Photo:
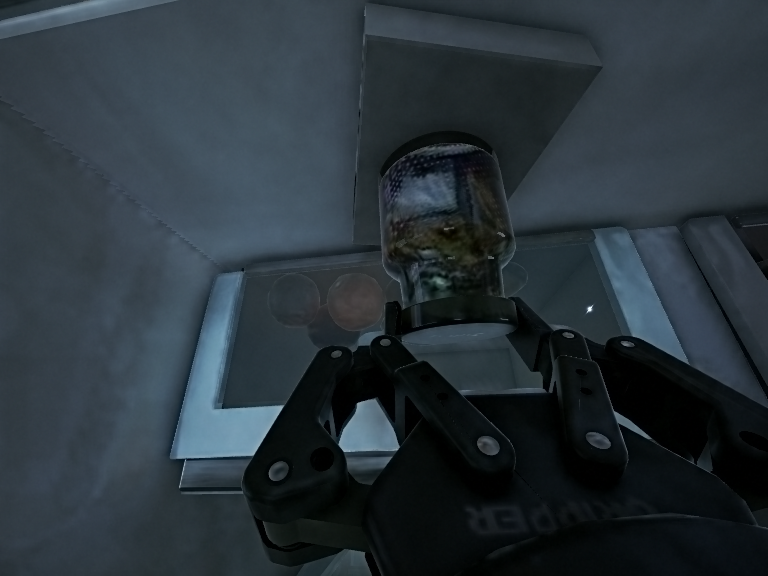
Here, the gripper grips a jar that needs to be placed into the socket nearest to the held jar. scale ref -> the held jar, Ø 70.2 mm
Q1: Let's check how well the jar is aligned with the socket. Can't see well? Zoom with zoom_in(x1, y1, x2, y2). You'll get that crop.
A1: zoom_in(210, 90, 580, 460)
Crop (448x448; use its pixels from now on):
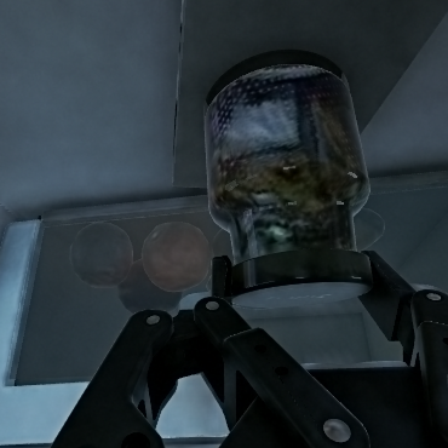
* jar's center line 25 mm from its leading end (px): [280, 158]
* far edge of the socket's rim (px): [280, 156]
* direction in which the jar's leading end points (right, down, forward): [-0.05, -0.95, 0.32]
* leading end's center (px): [275, 114]
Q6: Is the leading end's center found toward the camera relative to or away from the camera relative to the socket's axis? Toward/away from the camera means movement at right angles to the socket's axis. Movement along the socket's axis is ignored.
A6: toward
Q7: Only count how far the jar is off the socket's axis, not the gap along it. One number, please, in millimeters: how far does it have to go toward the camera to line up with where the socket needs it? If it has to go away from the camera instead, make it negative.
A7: -5.2 mm
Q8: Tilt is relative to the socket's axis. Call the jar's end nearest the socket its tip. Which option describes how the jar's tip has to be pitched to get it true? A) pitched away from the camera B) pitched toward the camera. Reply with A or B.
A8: A
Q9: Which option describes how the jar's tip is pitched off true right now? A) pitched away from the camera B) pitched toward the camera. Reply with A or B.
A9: B
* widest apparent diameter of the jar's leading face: 142 px
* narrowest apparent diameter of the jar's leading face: 86 px
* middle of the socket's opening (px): [274, 112]
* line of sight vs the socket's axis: 47 degrees
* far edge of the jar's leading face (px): [279, 149]
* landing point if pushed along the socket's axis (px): [274, 105]
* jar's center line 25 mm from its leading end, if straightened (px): [280, 155]
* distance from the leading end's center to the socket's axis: 5.2 mm
